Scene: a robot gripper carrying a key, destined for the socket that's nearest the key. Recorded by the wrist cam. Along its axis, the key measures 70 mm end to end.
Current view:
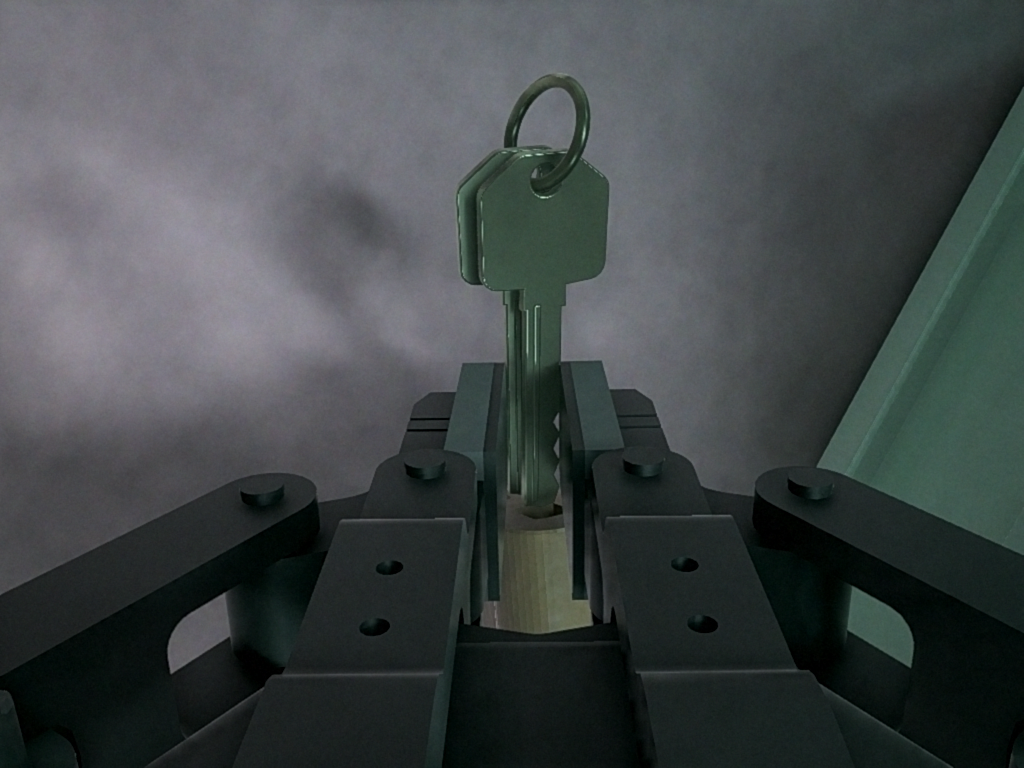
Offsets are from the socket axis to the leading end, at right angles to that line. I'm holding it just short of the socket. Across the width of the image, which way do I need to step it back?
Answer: To the right.
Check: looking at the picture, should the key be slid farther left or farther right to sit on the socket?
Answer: Farther right
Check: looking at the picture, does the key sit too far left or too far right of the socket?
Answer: Too far left
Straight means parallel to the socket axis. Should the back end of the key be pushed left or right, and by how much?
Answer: Left, 4°
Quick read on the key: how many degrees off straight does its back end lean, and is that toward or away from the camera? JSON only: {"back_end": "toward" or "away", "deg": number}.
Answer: {"back_end": "toward", "deg": 15}
